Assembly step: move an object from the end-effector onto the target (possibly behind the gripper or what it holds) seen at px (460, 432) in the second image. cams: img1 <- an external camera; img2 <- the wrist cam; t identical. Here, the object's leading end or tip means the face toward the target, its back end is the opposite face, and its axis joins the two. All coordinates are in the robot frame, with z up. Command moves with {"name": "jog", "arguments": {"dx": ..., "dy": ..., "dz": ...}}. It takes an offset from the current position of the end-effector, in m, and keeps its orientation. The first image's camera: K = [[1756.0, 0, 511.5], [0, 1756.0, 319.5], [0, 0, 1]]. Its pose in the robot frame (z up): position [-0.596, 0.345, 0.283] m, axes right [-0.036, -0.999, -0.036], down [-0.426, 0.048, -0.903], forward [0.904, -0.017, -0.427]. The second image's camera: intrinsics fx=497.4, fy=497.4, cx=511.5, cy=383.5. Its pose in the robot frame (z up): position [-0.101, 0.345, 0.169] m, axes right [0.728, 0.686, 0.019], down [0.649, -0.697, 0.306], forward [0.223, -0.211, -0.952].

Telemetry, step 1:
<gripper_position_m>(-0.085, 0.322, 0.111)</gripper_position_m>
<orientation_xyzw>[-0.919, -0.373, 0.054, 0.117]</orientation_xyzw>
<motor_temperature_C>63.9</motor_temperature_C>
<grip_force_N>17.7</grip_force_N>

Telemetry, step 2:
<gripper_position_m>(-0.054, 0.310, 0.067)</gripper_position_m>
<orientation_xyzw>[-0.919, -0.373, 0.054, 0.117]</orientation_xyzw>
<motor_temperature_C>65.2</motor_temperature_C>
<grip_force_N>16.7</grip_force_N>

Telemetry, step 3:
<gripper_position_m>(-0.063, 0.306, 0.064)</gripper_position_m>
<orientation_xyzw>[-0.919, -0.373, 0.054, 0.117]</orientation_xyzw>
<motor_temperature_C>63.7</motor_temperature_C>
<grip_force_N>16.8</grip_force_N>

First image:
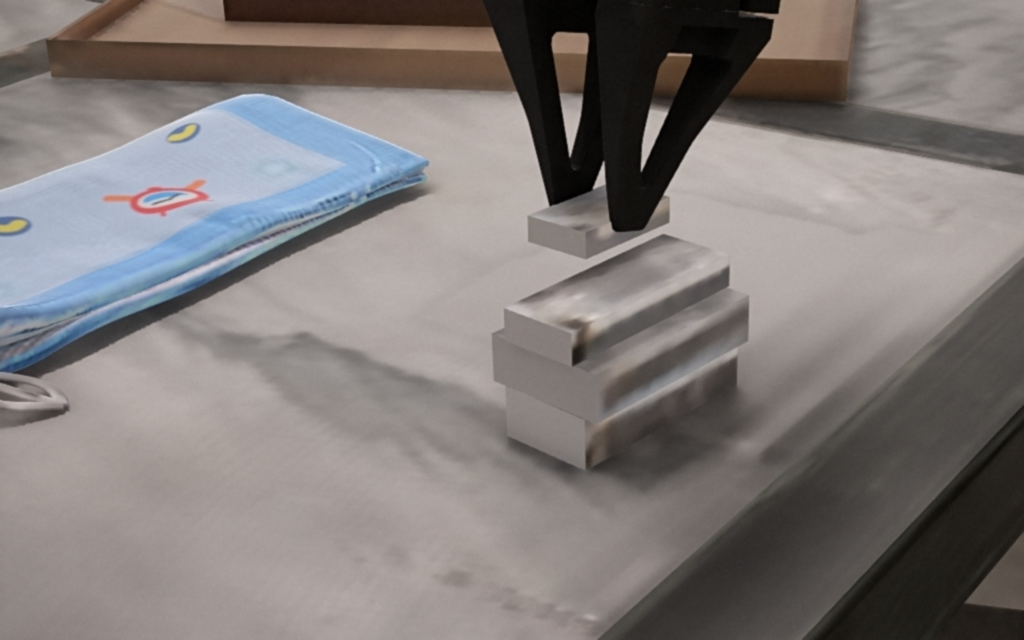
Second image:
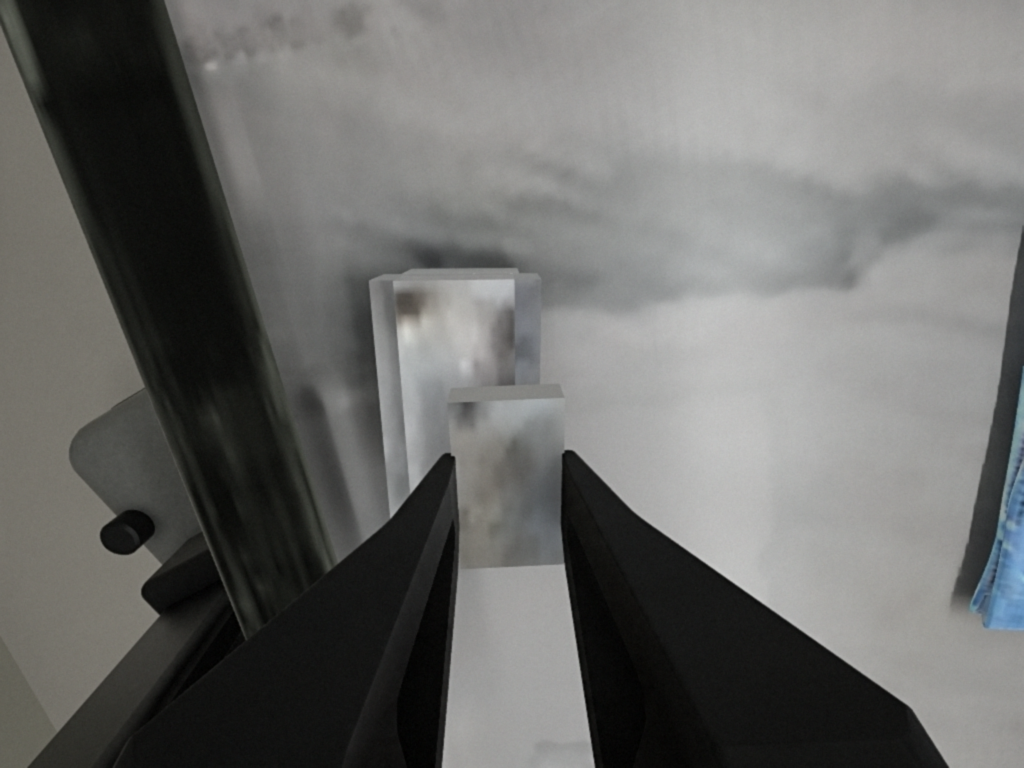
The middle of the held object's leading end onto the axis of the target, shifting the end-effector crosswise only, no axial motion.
{"name": "jog", "arguments": {"dx": -0.012, "dy": -0.006, "dz": 0.000}}
